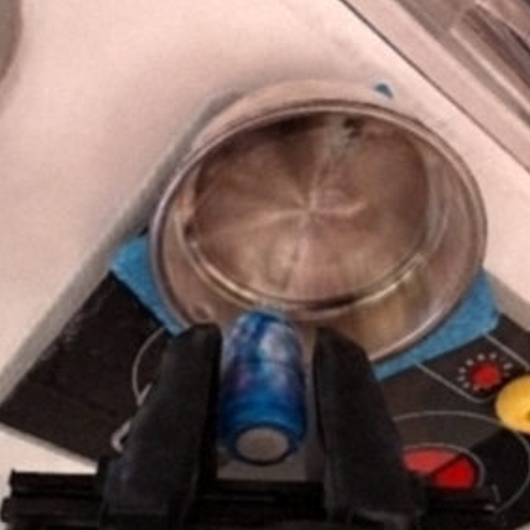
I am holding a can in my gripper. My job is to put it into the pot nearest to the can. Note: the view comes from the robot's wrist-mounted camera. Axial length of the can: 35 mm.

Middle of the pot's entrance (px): [316, 262]
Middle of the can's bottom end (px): [262, 339]
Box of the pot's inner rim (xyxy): [159, 114, 475, 369]
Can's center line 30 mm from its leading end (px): [262, 429]
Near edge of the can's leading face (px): [259, 310]
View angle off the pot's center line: 38°
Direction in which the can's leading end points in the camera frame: [-0.01, -0.69, 0.72]
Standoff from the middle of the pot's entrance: 26.2 mm
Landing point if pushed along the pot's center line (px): [262, 278]
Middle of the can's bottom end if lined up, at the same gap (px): [322, 322]

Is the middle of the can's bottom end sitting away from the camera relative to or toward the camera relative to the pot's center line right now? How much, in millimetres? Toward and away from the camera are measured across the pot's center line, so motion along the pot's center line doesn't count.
Away, 5.2 mm

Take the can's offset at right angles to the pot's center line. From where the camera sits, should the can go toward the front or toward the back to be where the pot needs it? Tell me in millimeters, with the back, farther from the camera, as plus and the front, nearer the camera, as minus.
-5.2 mm
